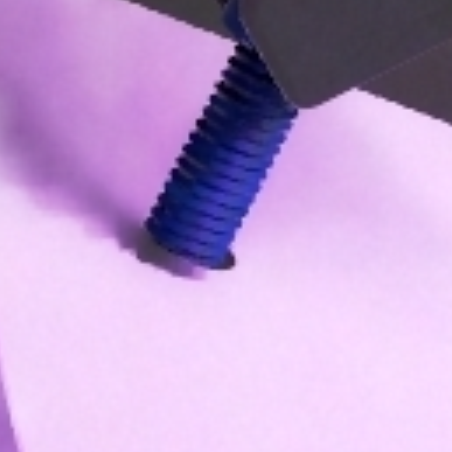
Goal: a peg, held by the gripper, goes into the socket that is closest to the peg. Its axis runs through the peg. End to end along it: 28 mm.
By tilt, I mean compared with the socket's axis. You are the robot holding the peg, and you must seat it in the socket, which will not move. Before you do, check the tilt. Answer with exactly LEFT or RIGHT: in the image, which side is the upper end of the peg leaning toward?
LEFT
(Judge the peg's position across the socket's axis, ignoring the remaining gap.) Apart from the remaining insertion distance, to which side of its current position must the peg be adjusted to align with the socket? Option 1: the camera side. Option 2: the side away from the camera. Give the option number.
2
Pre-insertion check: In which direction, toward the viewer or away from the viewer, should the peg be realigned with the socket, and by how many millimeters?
Away from the viewer, 6.3 mm
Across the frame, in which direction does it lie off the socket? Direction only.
left
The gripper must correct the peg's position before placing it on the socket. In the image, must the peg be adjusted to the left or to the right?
To the right
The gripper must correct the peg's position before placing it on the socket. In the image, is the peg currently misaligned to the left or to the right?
To the left
